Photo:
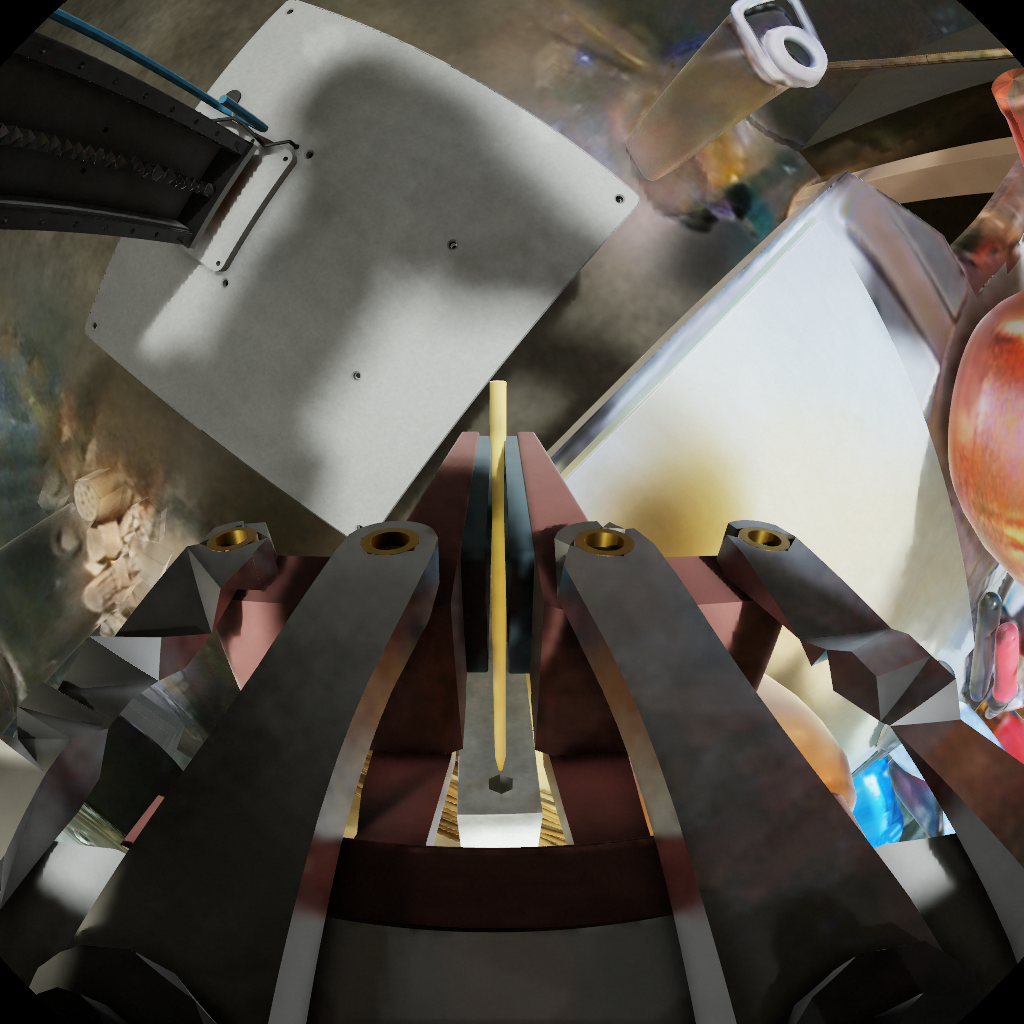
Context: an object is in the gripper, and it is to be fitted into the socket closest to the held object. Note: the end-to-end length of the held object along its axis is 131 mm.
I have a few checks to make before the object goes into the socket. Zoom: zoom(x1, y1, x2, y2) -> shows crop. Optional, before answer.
zoom(440, 710, 540, 810)
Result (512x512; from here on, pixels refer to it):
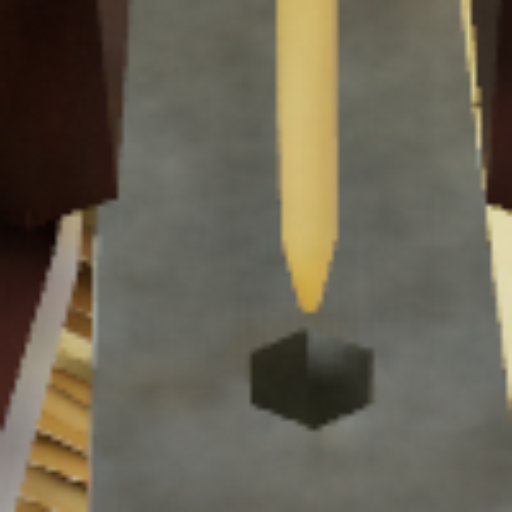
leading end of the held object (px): (309, 304)
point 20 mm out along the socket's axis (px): (313, 211)
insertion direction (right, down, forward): [-0.02, 0.92, 0.39]
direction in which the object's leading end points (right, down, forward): [-0.01, 0.92, 0.38]
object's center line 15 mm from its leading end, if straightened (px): (310, 177)
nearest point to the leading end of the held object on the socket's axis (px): (312, 359)

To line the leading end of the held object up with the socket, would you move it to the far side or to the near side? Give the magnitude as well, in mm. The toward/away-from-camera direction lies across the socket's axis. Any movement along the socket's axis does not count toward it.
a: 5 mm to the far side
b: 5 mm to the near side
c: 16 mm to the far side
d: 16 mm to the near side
b

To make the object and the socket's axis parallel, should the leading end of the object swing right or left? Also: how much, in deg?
left, 1°

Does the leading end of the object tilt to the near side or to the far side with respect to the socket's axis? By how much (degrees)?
0°
